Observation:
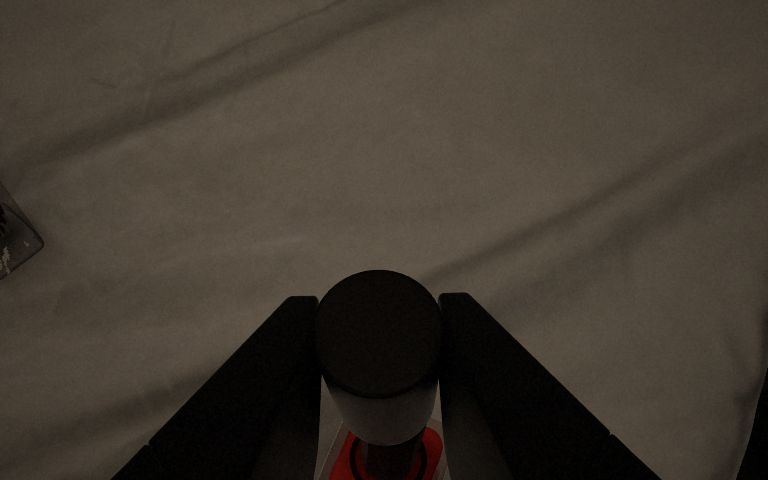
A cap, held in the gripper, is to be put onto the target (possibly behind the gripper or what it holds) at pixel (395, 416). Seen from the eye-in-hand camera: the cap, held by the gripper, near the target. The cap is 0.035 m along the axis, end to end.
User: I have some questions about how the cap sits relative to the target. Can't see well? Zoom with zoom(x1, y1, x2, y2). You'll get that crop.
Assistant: zoom(270, 200, 550, 480)
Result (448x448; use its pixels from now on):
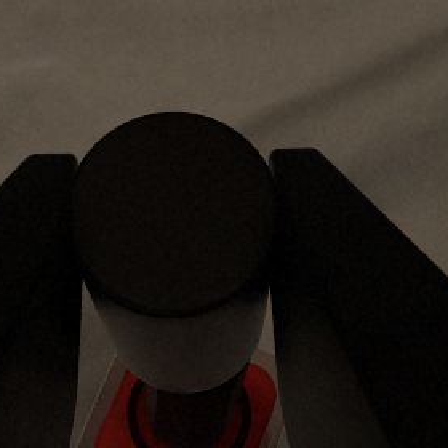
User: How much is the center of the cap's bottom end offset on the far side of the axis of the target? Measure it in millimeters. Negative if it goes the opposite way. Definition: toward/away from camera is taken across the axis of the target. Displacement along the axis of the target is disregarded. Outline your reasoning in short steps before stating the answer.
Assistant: Leading end at (184, 311), target at (200, 346)
Gap along the axis ≈ 19.7 mm
Pushed straight on, it lands at (178, 366)
Its miss has a component of 22.8 px toward the camera
Scale that way ≈ 8.09 px/mm
Offset = 22.8 / 8.09 = 2.8 mm
Answer: -2.8
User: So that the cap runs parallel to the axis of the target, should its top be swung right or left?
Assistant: Right
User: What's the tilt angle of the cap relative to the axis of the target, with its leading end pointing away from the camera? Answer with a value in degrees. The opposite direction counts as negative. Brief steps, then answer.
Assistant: If it were straight, the cap would be seen about 19° from end-on
It's seen about 13° from end-on
Its top leans 19 - 13 = 6° toward the camera, so its leading end points away from the camera
Answer: 6
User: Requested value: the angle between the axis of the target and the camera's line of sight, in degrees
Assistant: 18 deg
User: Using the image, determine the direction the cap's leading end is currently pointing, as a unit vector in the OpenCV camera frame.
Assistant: [0.03, 0.44, 0.90]
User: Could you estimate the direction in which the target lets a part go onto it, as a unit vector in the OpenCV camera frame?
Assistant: [-0.04, 0.53, 0.85]
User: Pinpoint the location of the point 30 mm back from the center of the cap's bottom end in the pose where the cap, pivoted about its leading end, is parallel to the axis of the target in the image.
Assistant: (199, 190)
